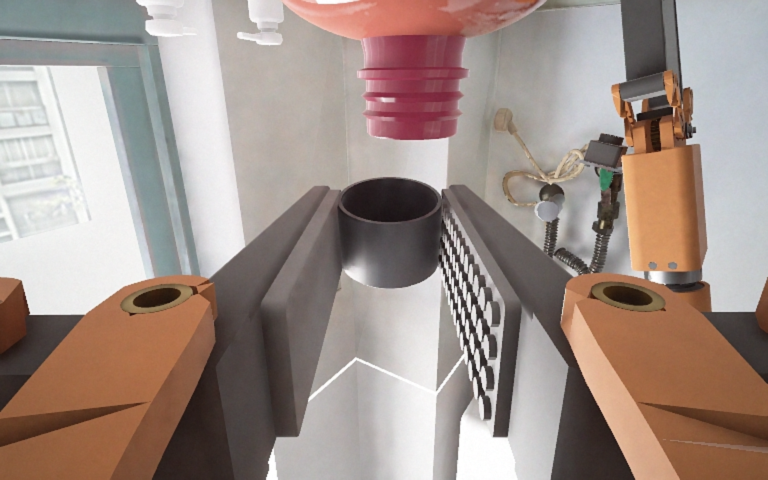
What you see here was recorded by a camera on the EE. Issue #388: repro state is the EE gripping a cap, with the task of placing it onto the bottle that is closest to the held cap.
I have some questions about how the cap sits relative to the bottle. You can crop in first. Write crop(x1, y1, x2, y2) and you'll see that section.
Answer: crop(250, 80, 480, 310)
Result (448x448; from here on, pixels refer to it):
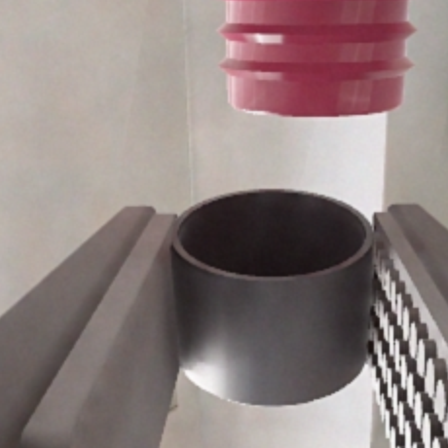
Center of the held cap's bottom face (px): [272, 230]
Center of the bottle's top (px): [315, 105]
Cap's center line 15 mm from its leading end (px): [271, 330]
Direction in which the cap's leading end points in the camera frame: [0.00, -0.85, -0.53]
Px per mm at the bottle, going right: 7.9
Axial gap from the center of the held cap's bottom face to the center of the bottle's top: 14.4 mm
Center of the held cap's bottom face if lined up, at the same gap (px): [313, 216]
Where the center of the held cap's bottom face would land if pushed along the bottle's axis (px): [271, 112]

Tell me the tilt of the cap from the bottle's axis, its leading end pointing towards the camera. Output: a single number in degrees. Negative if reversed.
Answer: 11

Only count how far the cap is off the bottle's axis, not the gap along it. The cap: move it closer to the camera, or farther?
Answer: Farther

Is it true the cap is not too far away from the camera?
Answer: Yes

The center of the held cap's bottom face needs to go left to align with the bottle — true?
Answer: No

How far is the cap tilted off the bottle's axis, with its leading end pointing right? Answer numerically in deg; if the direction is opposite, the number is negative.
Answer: 1
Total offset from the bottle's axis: 8.7 mm
